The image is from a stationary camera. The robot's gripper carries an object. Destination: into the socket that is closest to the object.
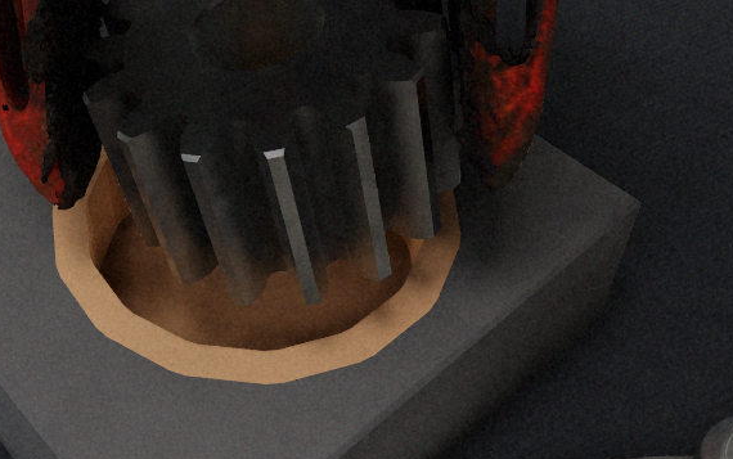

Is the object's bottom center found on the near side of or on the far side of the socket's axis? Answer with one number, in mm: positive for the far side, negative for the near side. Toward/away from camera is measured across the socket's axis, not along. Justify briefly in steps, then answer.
Bottom at (293, 175), socket at (253, 206)
Gap along the axis ≈ 10.1 mm
Pushed straight in, it lands at (292, 226)
Its miss has a component of 19.5 px to the near side
Scale that way ≈ 5.49 px/mm
Offset = 19.5 / 5.49 = 3.6 mm
Final answer: -3.6

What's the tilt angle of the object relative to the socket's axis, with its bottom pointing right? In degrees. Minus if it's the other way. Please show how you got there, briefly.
Bottom at (293, 175)
20 mm back along its center line: (264, 59)
If it were straight, that would be at (295, 58)
The difference has a component of 30.5 px left
At about 8.58 px/mm, that's 30.5 / 8.58 = 3.6 mm
Its top leans asin(3.6 / 20) = 10° that way, so its bottom points right
Final answer: 10
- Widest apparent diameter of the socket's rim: 340 px
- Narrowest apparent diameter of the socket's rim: 256 px
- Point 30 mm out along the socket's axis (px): (249, 40)
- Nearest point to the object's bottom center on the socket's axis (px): (252, 156)
